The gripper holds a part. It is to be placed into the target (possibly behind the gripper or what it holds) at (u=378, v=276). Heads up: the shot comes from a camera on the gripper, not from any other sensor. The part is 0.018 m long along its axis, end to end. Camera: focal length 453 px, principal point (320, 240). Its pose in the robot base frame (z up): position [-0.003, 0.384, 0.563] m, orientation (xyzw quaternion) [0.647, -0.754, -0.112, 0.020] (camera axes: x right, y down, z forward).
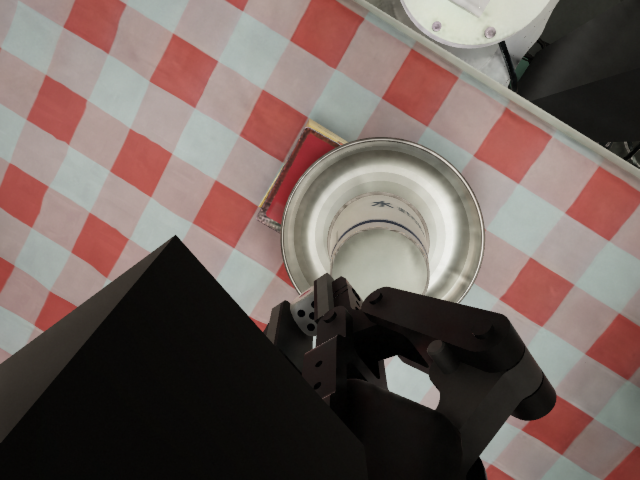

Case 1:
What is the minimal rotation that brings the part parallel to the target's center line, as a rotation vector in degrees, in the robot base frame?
[1, -2, 0]

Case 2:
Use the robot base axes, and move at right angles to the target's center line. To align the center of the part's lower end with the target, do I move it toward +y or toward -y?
-y
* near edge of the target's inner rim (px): (387, 229)
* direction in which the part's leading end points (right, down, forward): [0.14, -0.17, 0.98]
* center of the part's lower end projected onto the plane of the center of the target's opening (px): (325, 284)
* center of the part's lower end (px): (318, 303)

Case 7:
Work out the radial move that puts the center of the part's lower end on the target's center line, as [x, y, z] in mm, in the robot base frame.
[0.9, -28.7, 0.0]

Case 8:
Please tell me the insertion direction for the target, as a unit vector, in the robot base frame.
[0.00, 0.00, -1.00]

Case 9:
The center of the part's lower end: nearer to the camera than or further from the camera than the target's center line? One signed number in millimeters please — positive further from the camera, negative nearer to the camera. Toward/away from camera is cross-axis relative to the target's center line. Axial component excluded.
+9.6

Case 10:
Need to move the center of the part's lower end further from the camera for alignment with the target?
no

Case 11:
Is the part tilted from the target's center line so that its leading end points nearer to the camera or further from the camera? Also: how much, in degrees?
1 degree further

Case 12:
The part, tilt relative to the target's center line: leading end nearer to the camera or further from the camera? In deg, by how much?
1 degree further
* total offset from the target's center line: 28.7 mm
